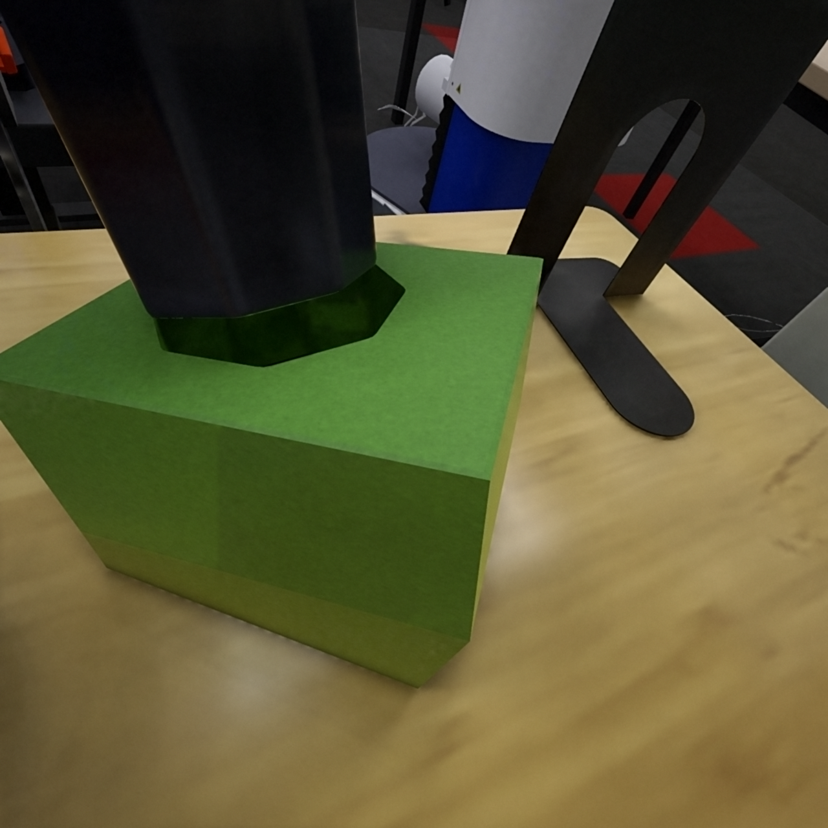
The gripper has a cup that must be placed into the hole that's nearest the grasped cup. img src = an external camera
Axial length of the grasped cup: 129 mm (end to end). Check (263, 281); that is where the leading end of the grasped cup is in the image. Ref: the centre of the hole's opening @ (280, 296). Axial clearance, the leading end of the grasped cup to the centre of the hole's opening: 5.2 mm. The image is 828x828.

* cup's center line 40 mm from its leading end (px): (209, 84)
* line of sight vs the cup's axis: 77 degrees
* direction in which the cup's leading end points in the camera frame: [0.12, 0.85, 0.51]
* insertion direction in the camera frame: [0.01, 0.77, 0.64]
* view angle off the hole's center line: 65 degrees
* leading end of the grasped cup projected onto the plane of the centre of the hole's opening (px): (268, 301)
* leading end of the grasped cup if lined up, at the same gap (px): (276, 277)
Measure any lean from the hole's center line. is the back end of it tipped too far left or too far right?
left
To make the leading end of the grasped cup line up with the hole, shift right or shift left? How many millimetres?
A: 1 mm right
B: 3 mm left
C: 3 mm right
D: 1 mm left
C
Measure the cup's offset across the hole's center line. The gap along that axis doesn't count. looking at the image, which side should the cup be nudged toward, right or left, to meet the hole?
right
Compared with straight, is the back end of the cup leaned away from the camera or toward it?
Away from the camera
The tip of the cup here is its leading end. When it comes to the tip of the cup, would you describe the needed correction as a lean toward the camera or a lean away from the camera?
Away
